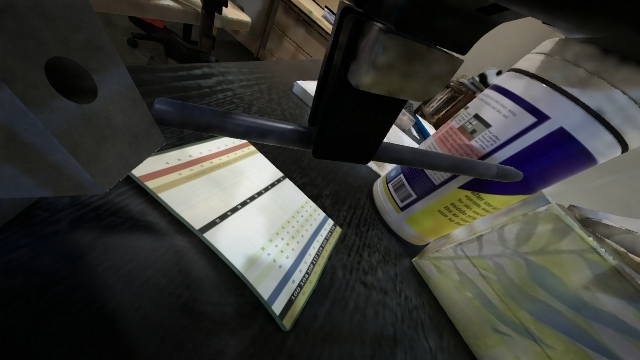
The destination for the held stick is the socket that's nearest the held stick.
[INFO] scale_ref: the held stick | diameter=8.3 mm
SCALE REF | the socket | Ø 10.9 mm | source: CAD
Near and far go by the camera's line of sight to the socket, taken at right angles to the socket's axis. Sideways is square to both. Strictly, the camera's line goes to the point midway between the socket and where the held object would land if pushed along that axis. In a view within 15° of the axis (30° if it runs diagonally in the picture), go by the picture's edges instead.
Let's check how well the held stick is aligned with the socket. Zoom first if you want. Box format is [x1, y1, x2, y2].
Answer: [0, 0, 330, 330]
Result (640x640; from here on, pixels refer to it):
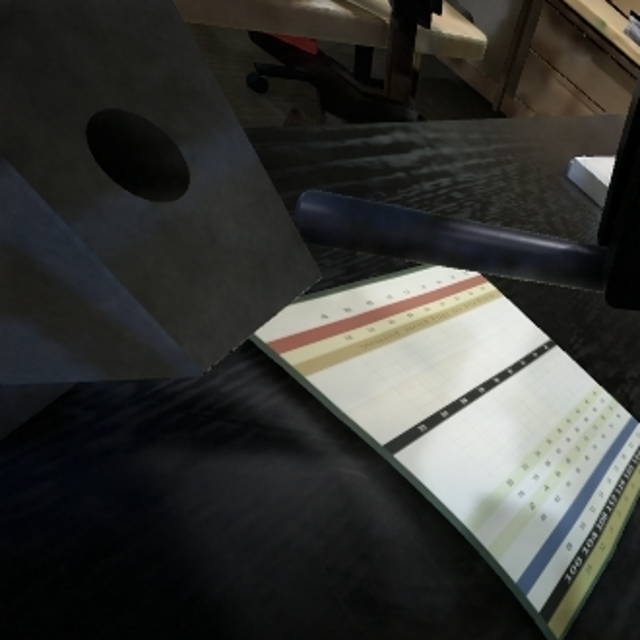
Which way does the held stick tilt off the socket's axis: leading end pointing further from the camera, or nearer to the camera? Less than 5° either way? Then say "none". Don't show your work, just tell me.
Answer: nearer
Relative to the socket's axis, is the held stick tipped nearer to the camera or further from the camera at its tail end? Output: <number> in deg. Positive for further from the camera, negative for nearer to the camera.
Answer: +8
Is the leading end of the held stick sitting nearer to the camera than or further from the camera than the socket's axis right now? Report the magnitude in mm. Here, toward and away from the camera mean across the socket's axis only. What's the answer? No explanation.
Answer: further, 3.6 mm
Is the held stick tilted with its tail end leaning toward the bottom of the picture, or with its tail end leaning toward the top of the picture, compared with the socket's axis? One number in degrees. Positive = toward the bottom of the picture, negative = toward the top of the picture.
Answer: +13
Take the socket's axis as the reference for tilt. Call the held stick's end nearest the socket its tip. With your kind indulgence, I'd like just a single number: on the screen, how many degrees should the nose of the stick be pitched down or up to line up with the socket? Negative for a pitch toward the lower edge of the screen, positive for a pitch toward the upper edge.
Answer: -13°
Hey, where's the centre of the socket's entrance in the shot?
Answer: x=143, y=158
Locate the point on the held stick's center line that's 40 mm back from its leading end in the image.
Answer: x=570, y=264
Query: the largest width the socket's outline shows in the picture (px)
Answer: 120 px
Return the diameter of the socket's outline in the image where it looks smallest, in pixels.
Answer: 70 px
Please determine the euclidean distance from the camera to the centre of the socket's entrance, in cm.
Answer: 8.3 cm
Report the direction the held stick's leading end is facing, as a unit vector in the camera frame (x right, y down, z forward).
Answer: [-0.96, -0.12, -0.27]
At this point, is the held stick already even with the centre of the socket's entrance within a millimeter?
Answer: no
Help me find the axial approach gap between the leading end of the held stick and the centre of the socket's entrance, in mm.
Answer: 15.8 mm
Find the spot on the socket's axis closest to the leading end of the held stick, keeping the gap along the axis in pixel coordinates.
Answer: x=269, y=156
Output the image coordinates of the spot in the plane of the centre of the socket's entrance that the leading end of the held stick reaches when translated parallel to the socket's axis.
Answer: x=198, y=219
